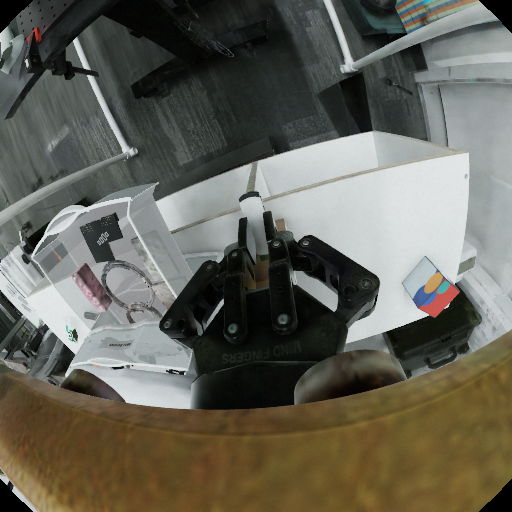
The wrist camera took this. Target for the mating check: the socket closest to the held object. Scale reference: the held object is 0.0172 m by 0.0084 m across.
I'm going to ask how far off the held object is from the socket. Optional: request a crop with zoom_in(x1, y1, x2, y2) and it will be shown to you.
zoom_in(210, 200, 320, 310)
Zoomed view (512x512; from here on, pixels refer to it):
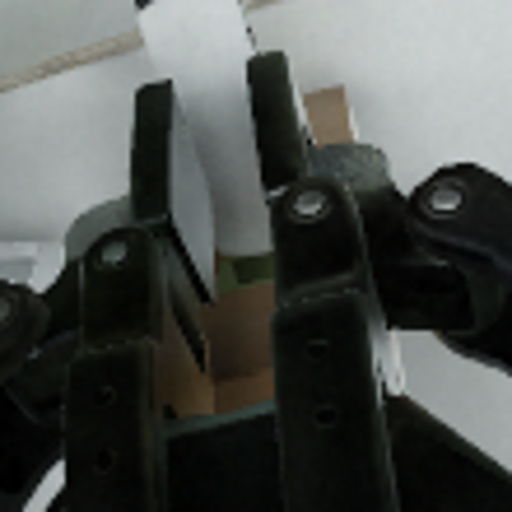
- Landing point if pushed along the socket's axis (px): [272, 258]
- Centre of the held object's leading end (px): [270, 250]
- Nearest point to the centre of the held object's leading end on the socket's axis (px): [273, 254]
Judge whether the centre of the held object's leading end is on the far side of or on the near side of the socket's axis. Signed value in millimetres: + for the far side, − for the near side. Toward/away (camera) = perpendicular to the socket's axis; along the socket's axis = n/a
2
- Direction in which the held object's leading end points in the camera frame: [0.30, 0.87, 0.40]
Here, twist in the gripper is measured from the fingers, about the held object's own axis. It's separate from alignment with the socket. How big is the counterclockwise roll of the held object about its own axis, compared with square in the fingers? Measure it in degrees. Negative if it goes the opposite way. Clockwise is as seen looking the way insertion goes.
0
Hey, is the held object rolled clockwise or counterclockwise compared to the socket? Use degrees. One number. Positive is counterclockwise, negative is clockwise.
0
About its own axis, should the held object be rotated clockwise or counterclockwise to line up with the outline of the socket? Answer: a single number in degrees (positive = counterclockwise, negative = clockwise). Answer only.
0
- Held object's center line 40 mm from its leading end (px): [205, 51]
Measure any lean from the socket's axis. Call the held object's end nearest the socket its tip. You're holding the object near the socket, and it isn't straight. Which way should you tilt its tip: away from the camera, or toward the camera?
away
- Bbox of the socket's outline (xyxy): [229, 237, 325, 288]
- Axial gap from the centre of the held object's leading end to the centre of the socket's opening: 2 mm
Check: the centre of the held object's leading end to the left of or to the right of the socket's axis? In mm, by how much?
0 mm
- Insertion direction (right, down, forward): [0.30, 0.81, 0.51]
